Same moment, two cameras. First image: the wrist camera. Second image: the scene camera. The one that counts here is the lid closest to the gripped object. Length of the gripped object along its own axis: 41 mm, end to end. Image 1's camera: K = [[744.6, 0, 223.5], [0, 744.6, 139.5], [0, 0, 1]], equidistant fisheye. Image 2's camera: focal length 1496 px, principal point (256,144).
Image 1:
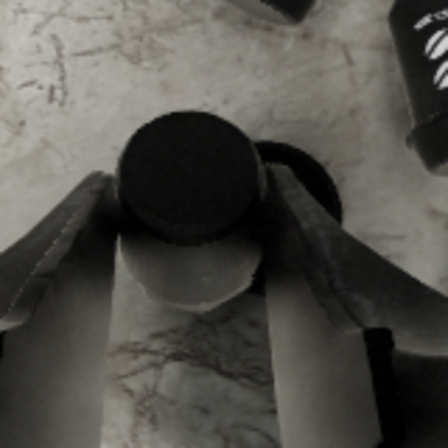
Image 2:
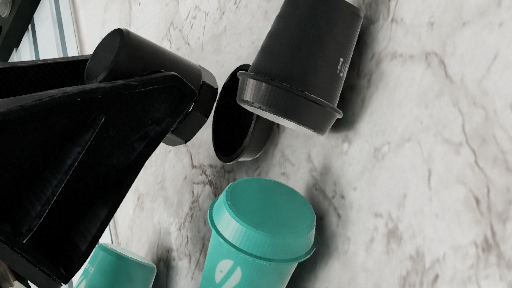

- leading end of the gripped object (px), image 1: (192,245)
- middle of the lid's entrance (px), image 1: (266,217)
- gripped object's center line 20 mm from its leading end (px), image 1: (191,213)
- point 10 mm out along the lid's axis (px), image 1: (271,214)
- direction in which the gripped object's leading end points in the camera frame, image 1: [-0.02, 0.44, 0.90]
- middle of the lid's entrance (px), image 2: (234,113)
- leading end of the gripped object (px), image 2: (192,110)
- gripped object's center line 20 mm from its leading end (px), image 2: (149,84)
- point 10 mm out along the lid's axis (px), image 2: (209,106)
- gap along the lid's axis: 8 mm
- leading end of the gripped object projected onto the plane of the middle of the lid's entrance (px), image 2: (212,115)
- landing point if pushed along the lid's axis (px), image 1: (192,246)

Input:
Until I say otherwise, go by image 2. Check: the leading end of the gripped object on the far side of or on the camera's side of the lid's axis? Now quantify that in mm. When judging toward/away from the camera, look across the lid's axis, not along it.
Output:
18 mm to the far side

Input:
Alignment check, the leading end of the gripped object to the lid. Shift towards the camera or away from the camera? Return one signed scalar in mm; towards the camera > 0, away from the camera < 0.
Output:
18

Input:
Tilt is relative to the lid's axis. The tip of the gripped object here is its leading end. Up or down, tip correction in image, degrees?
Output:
Up 16°

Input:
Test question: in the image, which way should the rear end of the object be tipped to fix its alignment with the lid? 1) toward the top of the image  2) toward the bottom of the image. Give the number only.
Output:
2

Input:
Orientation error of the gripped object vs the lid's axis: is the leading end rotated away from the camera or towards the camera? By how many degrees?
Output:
3 degrees away

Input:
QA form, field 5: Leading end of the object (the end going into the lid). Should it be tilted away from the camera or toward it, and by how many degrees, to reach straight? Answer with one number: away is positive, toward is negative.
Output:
-3°
